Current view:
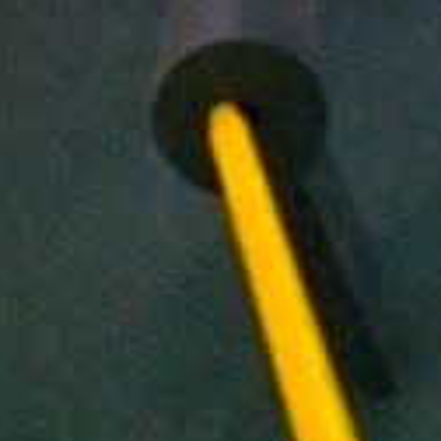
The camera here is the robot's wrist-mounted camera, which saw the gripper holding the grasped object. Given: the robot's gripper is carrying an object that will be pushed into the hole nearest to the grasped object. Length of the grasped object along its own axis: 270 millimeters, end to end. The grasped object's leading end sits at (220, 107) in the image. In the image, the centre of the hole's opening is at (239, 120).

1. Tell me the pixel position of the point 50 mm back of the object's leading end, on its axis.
(274, 276)
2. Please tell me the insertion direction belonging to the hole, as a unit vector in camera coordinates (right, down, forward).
[0.03, -0.29, 0.96]
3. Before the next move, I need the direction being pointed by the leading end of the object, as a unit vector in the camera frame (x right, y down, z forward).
[-0.14, -0.30, 0.94]
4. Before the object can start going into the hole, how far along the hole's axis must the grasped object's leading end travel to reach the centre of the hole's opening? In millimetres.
1 mm
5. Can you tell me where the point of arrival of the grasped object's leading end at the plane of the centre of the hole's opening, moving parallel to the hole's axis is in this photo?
(220, 104)
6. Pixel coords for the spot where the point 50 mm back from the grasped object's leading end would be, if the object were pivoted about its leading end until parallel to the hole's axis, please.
(211, 273)
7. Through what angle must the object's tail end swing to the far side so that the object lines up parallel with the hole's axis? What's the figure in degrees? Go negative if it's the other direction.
-1
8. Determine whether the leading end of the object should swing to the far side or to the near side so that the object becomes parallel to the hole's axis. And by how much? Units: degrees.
Far side, 1 degree
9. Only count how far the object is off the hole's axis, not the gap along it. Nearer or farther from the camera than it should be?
nearer
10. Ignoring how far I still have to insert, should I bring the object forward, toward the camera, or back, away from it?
I should bring it back.
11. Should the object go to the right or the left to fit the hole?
It should go to the right.
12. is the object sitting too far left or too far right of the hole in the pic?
too far left
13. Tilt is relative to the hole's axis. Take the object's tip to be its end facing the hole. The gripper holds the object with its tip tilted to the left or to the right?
The tip is tilted to the left.
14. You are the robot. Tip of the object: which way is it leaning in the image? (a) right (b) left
b
